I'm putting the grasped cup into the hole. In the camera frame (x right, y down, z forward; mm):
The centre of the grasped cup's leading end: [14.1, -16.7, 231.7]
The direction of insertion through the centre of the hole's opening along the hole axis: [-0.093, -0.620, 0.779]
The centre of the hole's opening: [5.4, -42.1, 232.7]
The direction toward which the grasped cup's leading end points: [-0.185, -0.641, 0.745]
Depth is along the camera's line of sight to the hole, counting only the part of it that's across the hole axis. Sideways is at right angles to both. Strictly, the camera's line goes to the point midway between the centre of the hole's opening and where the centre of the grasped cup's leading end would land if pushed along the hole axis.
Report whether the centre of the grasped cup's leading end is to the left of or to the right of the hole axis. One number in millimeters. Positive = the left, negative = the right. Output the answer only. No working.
-2.6

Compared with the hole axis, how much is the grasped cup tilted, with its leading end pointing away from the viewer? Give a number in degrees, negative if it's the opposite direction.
-3

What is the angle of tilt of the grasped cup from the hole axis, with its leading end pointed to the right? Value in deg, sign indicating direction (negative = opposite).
-5

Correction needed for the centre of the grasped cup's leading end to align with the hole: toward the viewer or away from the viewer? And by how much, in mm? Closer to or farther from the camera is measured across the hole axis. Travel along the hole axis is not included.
20.3 mm toward
